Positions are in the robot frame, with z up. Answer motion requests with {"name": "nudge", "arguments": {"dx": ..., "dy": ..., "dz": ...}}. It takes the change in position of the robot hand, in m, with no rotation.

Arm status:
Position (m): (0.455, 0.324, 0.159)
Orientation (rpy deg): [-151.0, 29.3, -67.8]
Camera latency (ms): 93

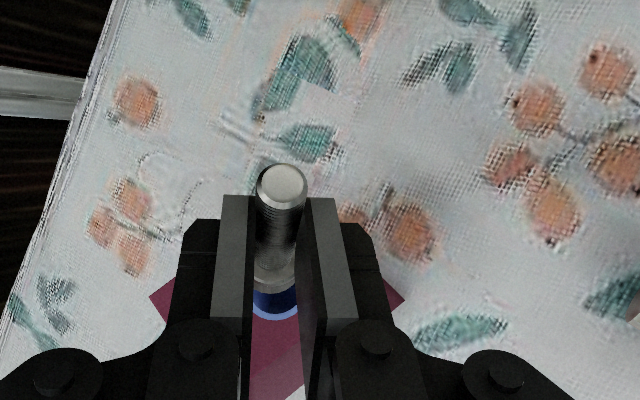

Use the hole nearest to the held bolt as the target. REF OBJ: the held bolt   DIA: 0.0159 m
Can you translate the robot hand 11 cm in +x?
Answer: {"name": "nudge", "arguments": {"dx": 0.110, "dy": 0.000, "dz": 0.000}}
